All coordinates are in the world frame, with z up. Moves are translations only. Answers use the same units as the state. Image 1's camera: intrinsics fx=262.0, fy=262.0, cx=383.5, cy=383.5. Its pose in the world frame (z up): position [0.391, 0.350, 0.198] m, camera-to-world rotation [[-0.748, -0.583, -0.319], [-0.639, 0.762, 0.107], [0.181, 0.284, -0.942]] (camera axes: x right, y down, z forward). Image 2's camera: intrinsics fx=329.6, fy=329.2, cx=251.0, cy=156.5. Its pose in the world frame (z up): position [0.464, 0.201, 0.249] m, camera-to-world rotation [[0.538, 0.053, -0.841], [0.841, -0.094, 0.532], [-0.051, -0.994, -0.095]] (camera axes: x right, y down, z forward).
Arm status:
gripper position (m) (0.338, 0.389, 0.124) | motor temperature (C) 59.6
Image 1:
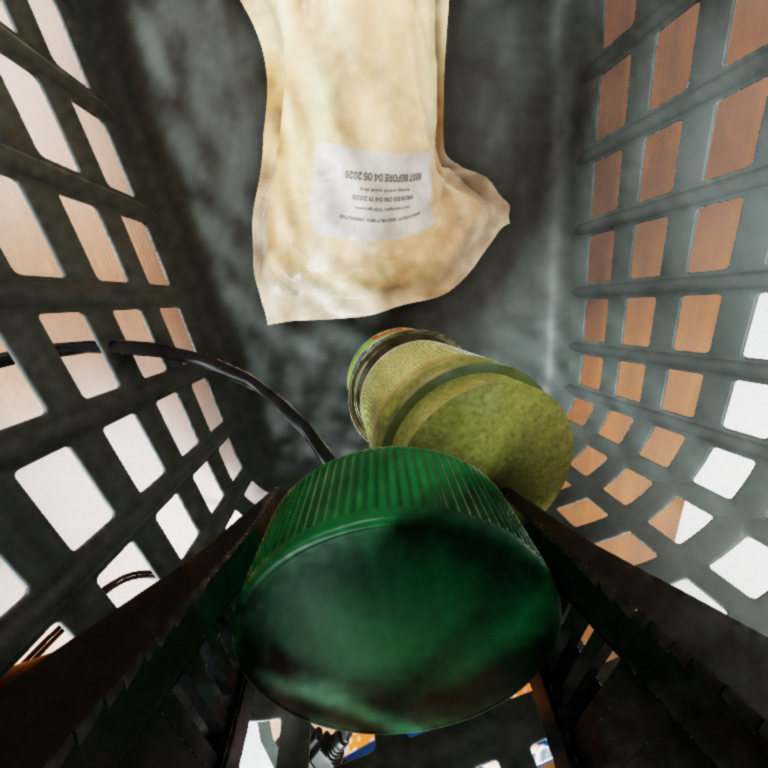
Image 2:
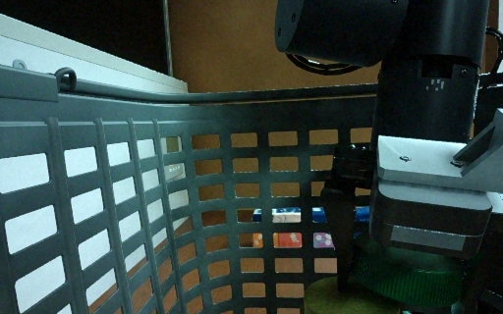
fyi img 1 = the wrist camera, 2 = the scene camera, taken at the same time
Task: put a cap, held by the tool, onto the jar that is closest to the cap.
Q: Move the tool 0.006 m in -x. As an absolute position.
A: (0.332, 0.389, 0.124)

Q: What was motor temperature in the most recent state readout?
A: 59.6 C

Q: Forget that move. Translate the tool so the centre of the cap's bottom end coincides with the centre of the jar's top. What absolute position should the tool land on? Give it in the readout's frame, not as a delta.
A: (0.323, 0.357, 0.116)
